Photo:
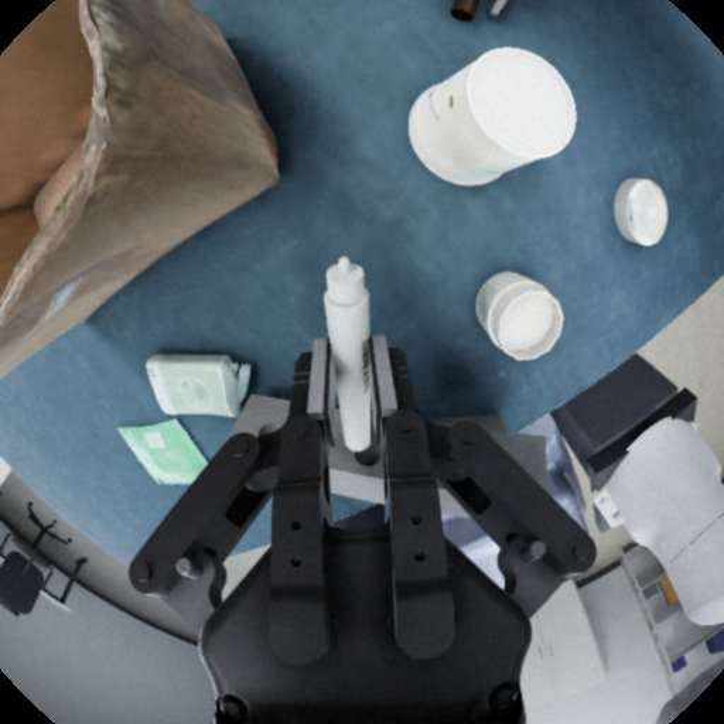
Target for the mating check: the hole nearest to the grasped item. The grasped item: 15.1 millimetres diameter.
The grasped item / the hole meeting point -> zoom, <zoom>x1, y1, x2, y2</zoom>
<zoom>290, 350, 440, 500</zoom>
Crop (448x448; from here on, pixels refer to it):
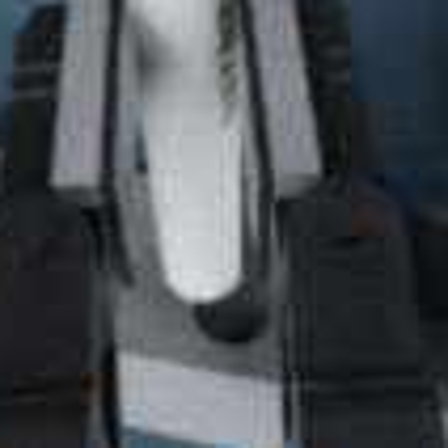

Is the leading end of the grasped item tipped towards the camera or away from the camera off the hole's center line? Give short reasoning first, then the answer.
If it were straight, the grasped item would be seen about 31° from end-on
It's seen about 27° from end-on
Its back end leans 31 - 27 = 4° towards the camera, so its leading end points away from the camera
=> Away

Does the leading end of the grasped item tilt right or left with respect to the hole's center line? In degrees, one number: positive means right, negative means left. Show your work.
Leading end at (202, 267)
50 mm back along its center line: (190, 121)
If it were straight, that would be at (155, 109)
The difference has a component of 30.6 px right
At about 6.45 px/mm, that's 30.6 / 6.45 = 4.7 mm
Its back end leans asin(4.7 / 50) = 5° that way, so its leading end points left
=> -5

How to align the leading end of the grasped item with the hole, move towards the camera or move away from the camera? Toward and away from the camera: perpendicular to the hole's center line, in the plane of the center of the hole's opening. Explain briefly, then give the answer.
Leading end at (202, 267), hole at (234, 307)
Gap along the axis ≈ 9.7 mm
Pushed straight in, it lands at (209, 291)
Its miss has a component of 22.7 px away from the camera
Scale that way ≈ 4.28 px/mm
Offset = 22.7 / 4.28 = 5.3 mm
=> Towards
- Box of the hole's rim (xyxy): [193, 271, 275, 345]
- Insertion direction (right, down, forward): [0.14, 0.68, 0.72]
